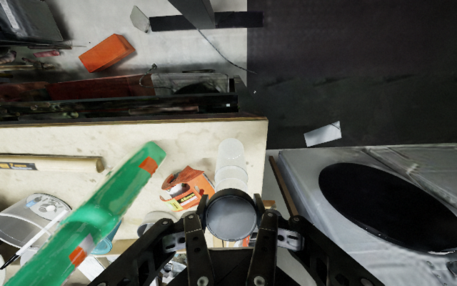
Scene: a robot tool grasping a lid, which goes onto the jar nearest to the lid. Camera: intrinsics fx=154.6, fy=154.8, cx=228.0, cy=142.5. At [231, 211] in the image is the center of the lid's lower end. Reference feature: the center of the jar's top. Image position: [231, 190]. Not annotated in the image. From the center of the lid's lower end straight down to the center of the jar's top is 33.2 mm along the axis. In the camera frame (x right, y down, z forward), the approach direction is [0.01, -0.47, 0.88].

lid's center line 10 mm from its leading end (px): [231, 217]
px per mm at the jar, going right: 0.8
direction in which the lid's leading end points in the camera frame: [0.02, -0.18, 0.98]
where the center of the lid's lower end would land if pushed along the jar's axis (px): [230, 187]

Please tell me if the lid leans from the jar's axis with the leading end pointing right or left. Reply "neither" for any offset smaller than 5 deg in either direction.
neither

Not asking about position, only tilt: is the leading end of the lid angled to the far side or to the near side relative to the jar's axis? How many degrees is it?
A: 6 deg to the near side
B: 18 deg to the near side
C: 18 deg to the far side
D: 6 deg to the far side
C

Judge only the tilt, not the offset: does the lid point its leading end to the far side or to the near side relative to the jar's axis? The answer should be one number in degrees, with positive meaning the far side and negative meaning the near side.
18

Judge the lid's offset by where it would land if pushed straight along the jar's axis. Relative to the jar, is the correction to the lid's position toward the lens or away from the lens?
Away from the lens

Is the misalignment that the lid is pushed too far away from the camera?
No
